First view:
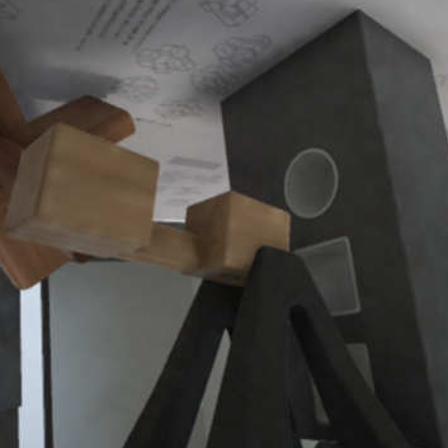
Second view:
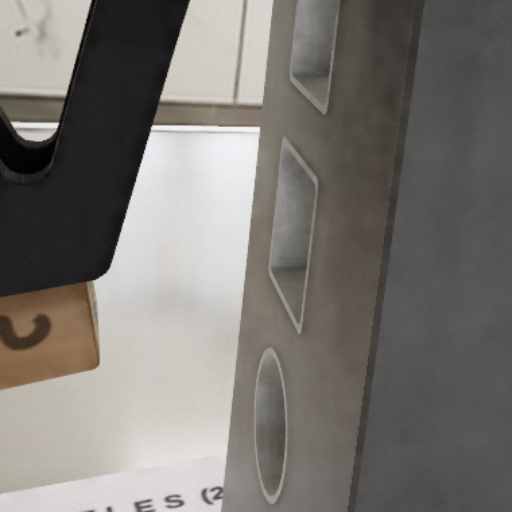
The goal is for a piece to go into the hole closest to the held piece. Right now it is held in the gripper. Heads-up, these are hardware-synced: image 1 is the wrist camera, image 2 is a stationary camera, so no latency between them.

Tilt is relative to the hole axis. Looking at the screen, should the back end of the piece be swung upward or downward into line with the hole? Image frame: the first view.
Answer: downward
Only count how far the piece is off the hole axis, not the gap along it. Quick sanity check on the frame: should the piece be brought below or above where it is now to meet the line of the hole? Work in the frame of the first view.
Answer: Below
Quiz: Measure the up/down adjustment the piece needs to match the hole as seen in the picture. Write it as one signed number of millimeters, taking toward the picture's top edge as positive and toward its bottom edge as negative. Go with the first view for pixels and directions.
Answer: -9 mm
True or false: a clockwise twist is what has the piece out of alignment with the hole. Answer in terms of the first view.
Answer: True
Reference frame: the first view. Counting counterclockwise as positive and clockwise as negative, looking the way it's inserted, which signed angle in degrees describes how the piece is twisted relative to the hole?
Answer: -3°
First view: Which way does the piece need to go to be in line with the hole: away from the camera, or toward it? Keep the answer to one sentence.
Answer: It needs to go away from the camera.
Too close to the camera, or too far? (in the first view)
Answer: Too close.
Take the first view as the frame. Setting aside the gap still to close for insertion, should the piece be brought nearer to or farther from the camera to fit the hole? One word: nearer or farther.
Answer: farther
